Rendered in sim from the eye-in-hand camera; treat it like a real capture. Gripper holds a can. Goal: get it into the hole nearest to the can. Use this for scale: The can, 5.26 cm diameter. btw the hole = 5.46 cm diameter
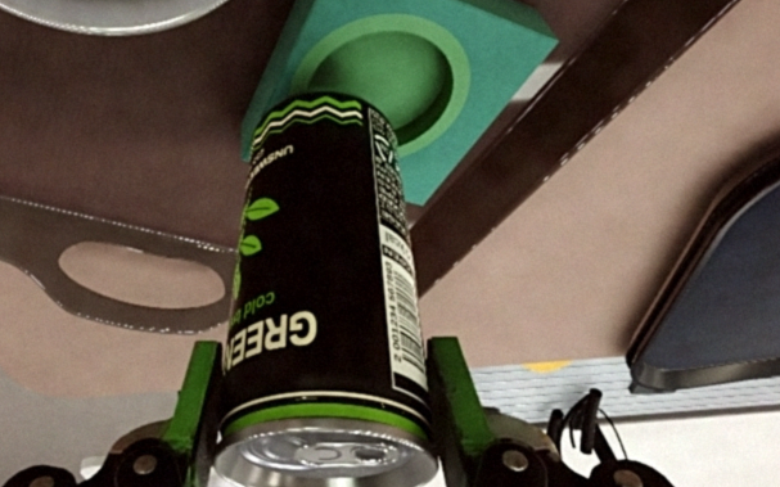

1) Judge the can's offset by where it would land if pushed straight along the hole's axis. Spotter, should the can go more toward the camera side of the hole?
Yes
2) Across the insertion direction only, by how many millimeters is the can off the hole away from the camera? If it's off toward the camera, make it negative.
+6 mm
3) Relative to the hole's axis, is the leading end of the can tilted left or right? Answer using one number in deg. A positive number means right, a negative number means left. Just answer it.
5.6
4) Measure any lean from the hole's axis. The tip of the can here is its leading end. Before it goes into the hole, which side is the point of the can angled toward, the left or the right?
It's angled toward the right.
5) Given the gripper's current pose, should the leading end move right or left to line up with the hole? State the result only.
Right
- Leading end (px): (323, 132)
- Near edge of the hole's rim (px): (369, 33)
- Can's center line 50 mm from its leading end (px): (324, 237)
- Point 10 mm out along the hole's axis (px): (384, 114)
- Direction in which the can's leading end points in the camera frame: [0.03, -0.74, 0.67]
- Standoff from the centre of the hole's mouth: 6 mm
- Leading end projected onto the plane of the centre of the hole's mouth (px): (322, 122)
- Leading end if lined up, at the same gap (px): (382, 107)
